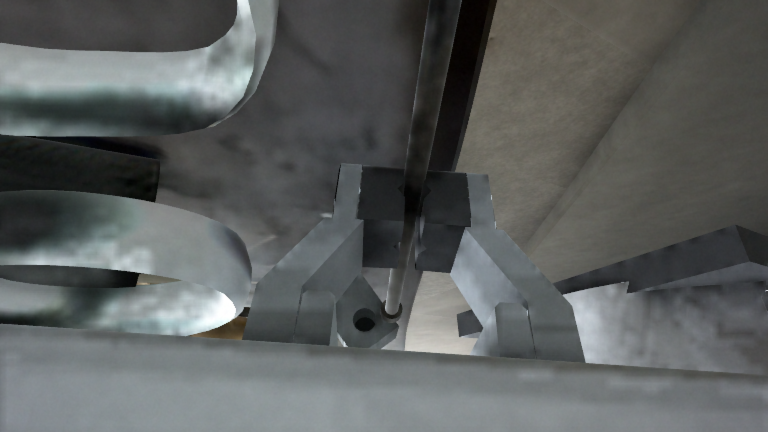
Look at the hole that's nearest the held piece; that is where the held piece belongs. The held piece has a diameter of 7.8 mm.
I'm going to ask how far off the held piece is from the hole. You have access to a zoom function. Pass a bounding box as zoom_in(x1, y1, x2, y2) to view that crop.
zoom_in(300, 250, 420, 370)
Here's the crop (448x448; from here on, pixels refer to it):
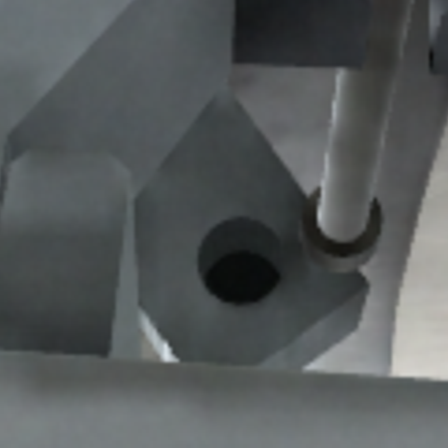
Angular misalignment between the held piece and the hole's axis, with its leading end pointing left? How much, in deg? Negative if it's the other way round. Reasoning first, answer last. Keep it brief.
Leading end at (339, 234)
30 mm back along its center line: (362, 104)
If it were straight, that would be at (354, 153)
The difference has a component of 8.6 px right
At about 12.01 px/mm, that's 8.6 / 12.01 = 0.7 mm
Its tail end leans asin(0.7 / 30) = 1° that way, so its leading end points left
So: 1
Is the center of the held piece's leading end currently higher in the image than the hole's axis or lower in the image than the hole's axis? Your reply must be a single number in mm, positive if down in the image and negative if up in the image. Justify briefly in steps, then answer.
Leading end at (339, 234), hole at (240, 260)
Gap along the axis ≈ 3.4 mm
Pushed straight in, it lands at (338, 241)
Its miss has a component of 19.4 px up in the image
Scale that way ≈ 10.0 px/mm
Offset = 19.4 / 10.0 = 1.9 mm
So: -1.9
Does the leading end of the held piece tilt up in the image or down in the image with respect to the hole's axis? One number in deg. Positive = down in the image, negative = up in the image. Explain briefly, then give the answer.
Leading end at (339, 234)
30 mm back along its center line: (362, 104)
If it were straight, that would be at (354, 153)
The difference has a component of 50.4 px up in the image
At about 11.69 px/mm, that's 50.4 / 11.69 = 4.3 mm
Its tail end leans asin(4.3 / 30) = 8° that way, so its leading end points down in the image
So: 8
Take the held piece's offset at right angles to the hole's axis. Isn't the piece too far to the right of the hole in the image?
Yes
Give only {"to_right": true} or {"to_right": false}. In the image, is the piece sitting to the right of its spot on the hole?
{"to_right": true}
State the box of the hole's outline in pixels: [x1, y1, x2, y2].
[196, 216, 284, 305]
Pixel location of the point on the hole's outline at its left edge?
(196, 260)
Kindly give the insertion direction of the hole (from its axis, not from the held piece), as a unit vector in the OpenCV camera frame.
[-0.03, 0.42, 0.91]
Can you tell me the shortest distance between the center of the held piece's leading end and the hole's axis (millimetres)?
10.0
